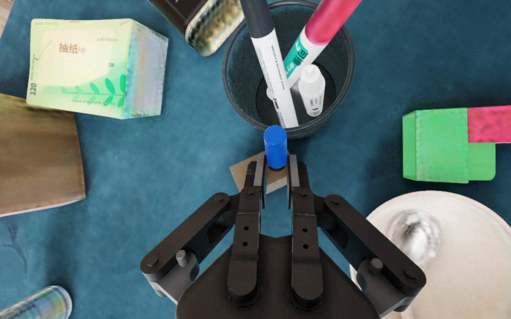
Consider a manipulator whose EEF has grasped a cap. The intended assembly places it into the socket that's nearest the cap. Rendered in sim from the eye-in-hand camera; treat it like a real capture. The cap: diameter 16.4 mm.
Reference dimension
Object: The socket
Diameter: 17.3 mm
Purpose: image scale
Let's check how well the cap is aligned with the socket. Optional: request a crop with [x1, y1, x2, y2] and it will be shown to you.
[220, 110, 320, 210]
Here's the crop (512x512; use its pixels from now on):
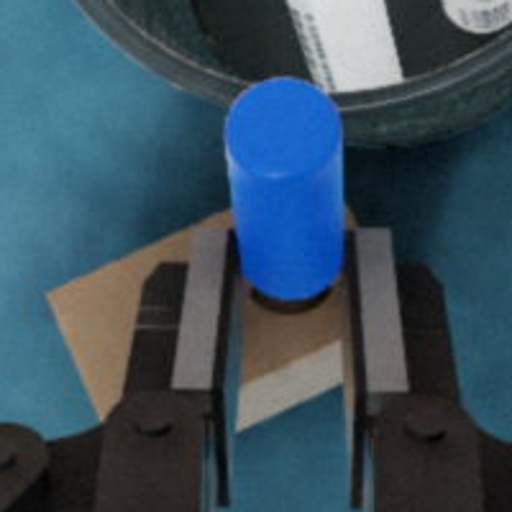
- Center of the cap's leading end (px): [291, 250]
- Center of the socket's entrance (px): [288, 267]
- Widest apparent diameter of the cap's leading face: 106 px
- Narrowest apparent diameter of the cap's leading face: 98 px
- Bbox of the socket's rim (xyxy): [240, 222, 337, 314]
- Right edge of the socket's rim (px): [338, 264]
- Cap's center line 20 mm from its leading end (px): [287, 198]
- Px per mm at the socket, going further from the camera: 5.4
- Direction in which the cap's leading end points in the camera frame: [0.11, 0.37, 0.92]
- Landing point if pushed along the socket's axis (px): [294, 297]

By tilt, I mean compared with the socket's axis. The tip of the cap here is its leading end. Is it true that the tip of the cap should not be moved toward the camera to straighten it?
Yes

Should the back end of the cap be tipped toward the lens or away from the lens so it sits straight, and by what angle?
Toward the lens, 4°

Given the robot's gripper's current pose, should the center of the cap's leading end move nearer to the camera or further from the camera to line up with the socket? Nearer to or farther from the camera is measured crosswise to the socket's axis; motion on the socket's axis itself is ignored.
Further

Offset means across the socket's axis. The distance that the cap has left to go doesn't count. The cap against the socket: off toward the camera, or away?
toward the camera

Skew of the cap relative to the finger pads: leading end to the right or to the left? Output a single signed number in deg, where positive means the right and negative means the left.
+1
